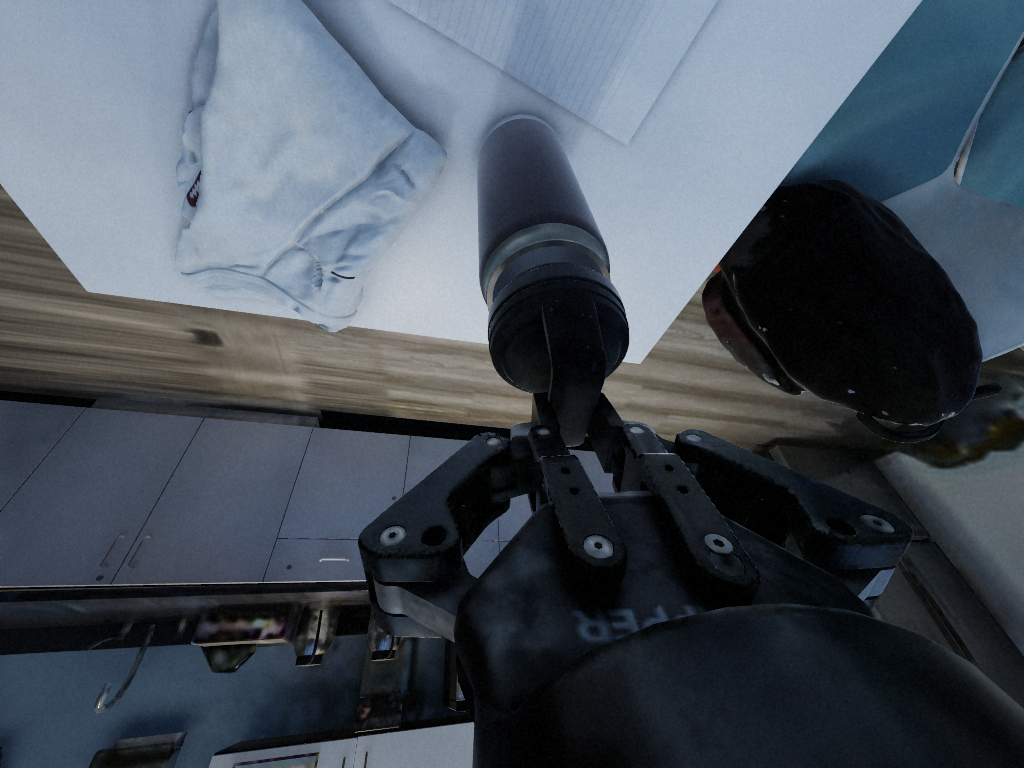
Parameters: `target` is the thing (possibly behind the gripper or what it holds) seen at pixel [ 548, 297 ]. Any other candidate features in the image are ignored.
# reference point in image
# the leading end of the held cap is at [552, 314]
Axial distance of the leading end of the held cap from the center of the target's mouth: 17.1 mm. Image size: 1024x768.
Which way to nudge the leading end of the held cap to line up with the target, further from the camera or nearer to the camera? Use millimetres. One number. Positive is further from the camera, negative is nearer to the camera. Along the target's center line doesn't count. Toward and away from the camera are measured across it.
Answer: 1.0
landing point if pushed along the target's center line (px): [549, 296]
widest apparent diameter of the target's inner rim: 114 px
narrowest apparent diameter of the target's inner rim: 89 px
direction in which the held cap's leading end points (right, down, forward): [-0.04, -0.78, 0.63]
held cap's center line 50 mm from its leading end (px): [563, 379]
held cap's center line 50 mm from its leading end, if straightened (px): [566, 379]

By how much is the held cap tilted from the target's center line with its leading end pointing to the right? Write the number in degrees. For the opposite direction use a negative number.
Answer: 2
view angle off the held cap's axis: 41°
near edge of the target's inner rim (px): [537, 248]
